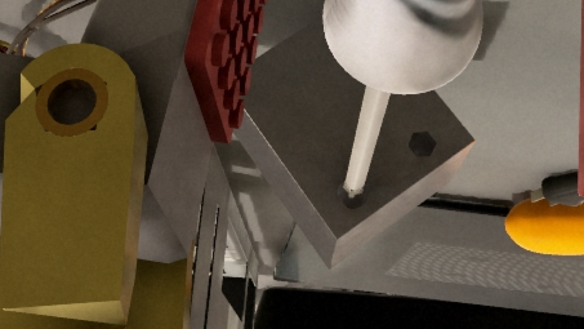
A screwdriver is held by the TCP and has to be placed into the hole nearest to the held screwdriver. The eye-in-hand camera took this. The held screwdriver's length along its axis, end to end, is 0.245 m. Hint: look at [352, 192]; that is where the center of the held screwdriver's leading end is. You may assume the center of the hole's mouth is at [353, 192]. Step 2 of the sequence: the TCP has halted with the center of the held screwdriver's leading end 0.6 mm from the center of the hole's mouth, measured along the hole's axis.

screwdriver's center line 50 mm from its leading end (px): [363, 143]
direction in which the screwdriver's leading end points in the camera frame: [0.00, 0.44, 0.90]
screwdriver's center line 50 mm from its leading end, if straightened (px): [364, 143]
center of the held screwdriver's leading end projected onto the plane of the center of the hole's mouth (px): [351, 193]
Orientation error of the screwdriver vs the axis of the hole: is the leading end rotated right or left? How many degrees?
0°
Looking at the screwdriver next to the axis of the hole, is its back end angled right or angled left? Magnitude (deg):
0°
